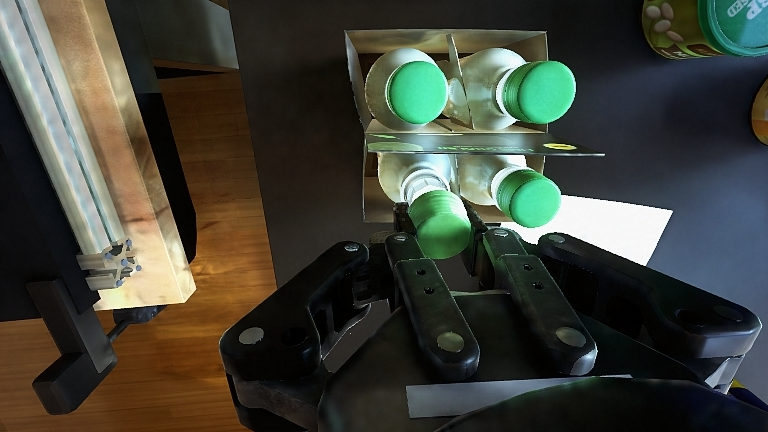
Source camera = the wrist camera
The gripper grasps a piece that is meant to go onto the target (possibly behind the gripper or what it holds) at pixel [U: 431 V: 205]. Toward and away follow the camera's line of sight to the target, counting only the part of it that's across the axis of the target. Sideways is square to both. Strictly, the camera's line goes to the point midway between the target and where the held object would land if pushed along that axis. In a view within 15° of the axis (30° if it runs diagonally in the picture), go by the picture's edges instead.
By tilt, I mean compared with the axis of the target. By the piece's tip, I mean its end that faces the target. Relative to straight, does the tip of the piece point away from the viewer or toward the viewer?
toward
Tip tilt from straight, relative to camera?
14° toward the camera.
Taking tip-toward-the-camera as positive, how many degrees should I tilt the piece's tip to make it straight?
-14 degrees
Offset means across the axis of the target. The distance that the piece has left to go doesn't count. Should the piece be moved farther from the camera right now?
No
